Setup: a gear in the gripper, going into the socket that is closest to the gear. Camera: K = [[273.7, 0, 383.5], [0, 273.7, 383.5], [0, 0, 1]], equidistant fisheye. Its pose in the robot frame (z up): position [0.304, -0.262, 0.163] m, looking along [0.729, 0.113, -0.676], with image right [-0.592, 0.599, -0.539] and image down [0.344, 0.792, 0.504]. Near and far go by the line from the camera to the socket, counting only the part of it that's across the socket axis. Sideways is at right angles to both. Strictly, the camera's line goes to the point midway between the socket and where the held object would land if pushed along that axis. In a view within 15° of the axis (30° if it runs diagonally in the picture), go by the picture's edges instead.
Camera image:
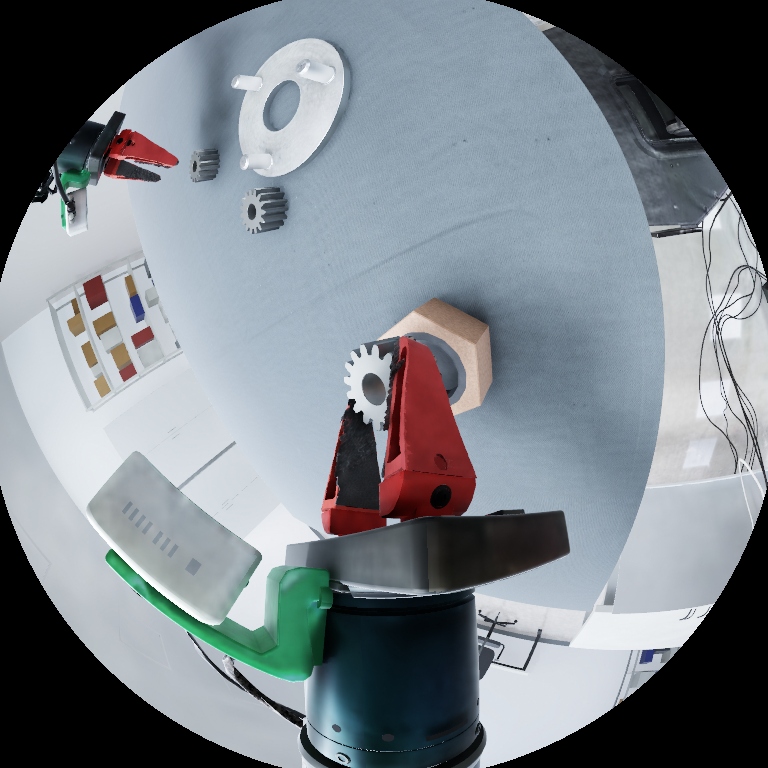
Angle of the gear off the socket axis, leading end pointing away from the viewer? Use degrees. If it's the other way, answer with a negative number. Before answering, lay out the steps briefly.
Leading end at (407, 375)
20 mm back along its center line: (381, 386)
If it were straight, that would be at (387, 396)
The difference has a component of 2.2 px toward the viewer
At about 1.41 px/mm, that's 2.2 / 1.41 = 1.6 mm
Its rear end leans asin(1.6 / 20) = 5° that way, so its leading end points away from the viewer
Answer: 5

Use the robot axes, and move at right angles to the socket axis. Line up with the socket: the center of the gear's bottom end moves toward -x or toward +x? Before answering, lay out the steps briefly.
Move to the right ≈ 6.0 mm, along [-0.24, 0.97, 0.00]
Move away from the viewer ≈ 12.9 mm, along [0.97, 0.24, 0.00]
x: 6.0 × -0.24 + 12.9 × 0.97 = 11.1 mm
Answer: +x

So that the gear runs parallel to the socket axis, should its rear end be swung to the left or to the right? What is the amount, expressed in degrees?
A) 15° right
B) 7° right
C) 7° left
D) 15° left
A

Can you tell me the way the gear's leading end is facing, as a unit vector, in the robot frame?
[0.01, 0.27, -0.96]

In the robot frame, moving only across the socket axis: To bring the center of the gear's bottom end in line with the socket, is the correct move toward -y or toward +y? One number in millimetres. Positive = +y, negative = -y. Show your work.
Move to the right ≈ 6.0 mm, along [-0.24, 0.97, 0.00]
Move away from the viewer ≈ 12.9 mm, along [0.97, 0.24, 0.00]
y: 6.0 × 0.97 + 12.9 × 0.24 = 8.9 mm
Answer: 8.9

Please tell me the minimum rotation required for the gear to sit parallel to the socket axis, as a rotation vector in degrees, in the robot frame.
[-16, 1, 0]

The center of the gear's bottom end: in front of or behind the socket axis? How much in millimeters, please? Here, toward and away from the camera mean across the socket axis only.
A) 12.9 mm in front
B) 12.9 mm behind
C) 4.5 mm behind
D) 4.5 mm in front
A

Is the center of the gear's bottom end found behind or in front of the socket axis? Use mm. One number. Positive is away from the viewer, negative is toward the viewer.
-12.9
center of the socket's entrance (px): (425, 372)
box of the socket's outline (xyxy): [394, 340, 458, 402]
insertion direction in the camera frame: [0.54, -0.50, 0.68]
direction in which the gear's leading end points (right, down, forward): [0.67, -0.26, 0.69]
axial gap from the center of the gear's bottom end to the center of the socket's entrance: 26.8 mm
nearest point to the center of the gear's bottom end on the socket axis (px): (404, 395)
